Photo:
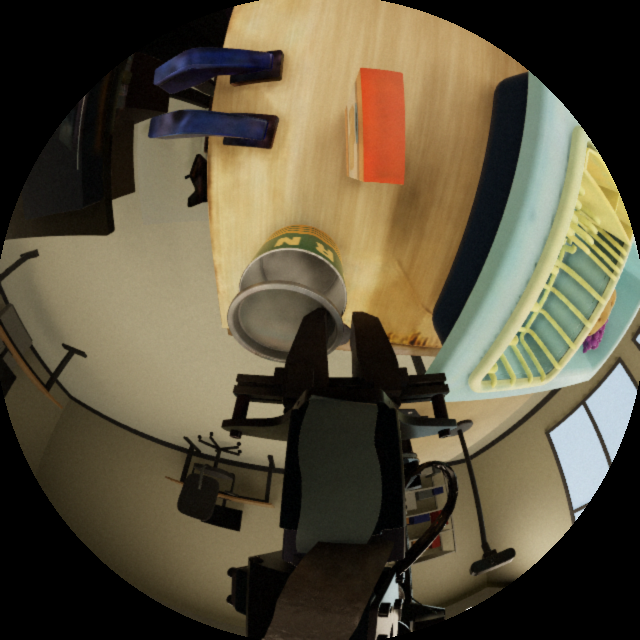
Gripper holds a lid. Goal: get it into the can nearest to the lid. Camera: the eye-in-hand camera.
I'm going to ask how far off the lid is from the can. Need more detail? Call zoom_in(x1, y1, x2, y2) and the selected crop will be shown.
zoom_in(200, 200, 410, 410)
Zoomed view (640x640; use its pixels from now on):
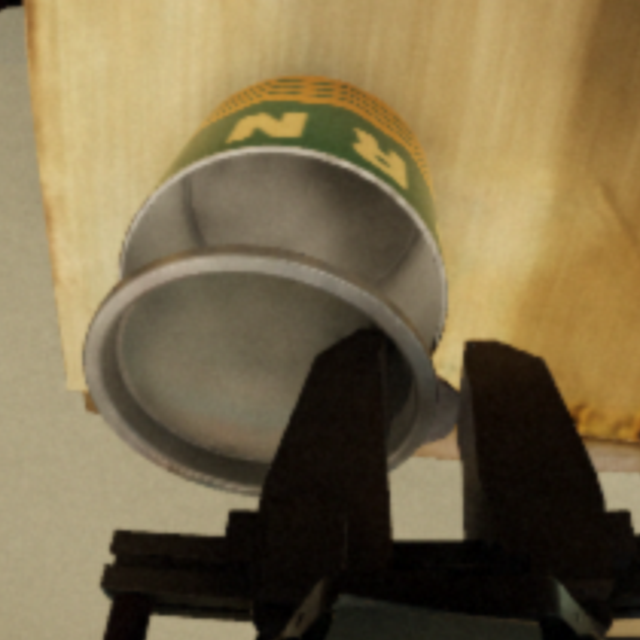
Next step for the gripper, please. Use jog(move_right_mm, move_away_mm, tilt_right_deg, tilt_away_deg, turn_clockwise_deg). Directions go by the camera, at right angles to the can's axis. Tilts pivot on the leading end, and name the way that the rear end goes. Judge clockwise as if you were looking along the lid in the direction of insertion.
jog(0.6, -10.5, -2, -8, 0)
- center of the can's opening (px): (279, 305)
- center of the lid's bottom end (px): (261, 366)
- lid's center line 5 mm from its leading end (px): (257, 386)
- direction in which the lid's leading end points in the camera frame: [0.03, -0.72, 0.69]
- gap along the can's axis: 6.4 mm
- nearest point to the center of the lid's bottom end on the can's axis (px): (274, 324)
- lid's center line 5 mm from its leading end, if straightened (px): (257, 383)
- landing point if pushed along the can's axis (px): (266, 346)
